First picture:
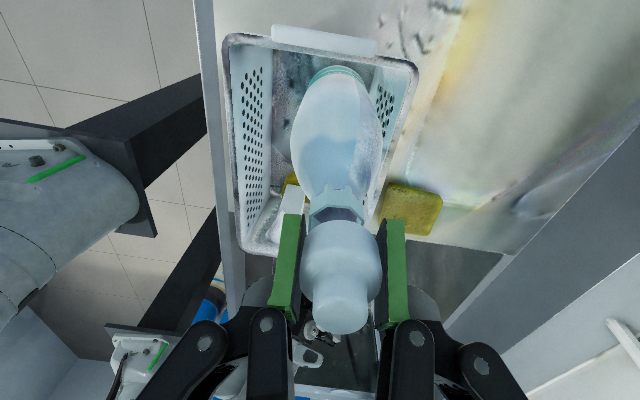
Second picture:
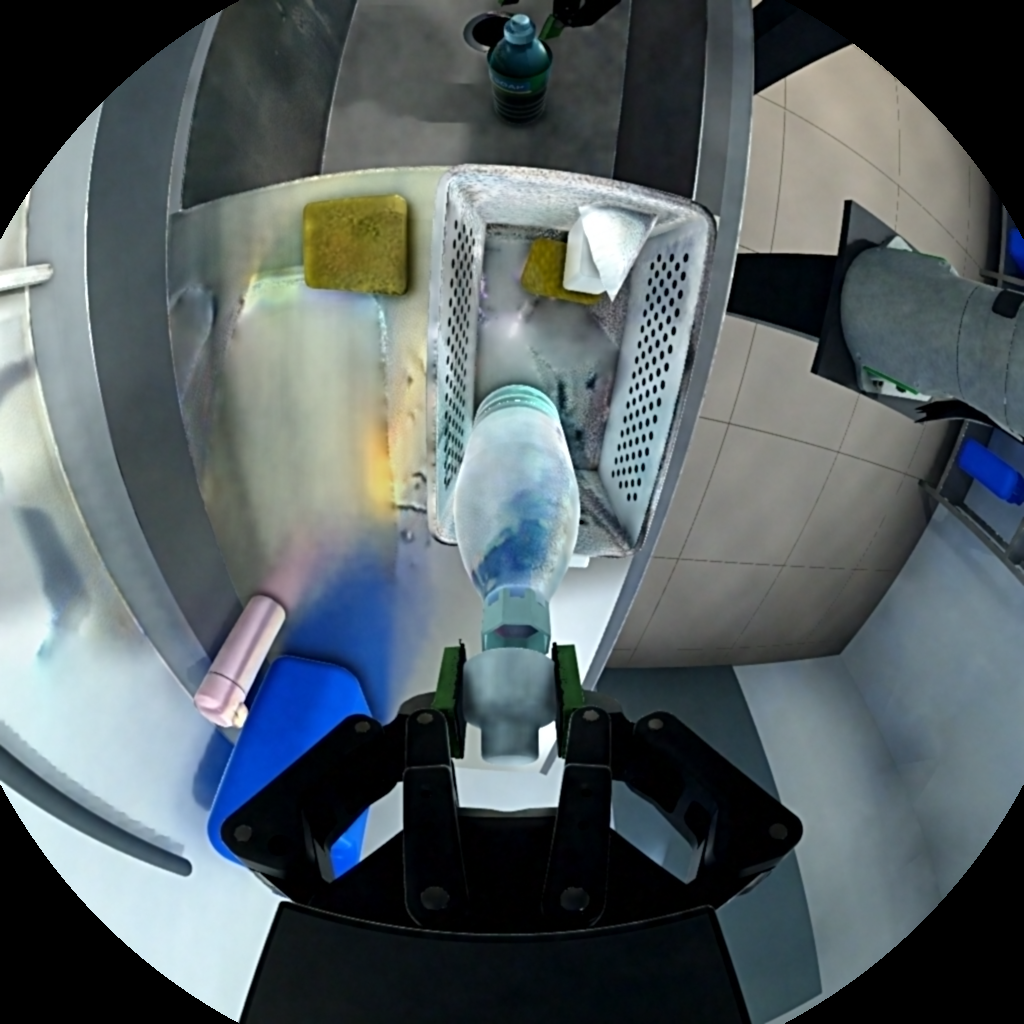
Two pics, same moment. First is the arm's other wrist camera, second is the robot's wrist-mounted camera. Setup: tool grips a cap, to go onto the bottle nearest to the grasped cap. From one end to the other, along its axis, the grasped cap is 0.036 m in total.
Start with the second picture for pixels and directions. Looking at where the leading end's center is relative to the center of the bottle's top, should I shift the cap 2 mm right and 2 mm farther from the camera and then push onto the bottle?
No. Tilt the cap's back end 8° closer to the camera, pivoting on its leading end. Then make that move, and slide it straight on.

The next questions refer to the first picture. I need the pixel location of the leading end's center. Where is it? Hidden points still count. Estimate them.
(339,250)

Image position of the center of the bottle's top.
(335,227)

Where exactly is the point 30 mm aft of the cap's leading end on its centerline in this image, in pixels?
(340,303)

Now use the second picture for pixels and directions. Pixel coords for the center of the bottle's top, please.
(515,644)

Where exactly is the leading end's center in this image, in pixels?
(509,668)

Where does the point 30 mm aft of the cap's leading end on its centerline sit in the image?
(510,744)

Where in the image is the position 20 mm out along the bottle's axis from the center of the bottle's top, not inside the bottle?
(515,686)

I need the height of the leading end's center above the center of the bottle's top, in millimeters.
13 mm

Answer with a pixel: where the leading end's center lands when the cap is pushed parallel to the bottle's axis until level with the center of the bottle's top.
(510,641)

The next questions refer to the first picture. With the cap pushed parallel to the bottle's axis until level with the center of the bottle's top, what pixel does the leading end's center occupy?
(339,230)
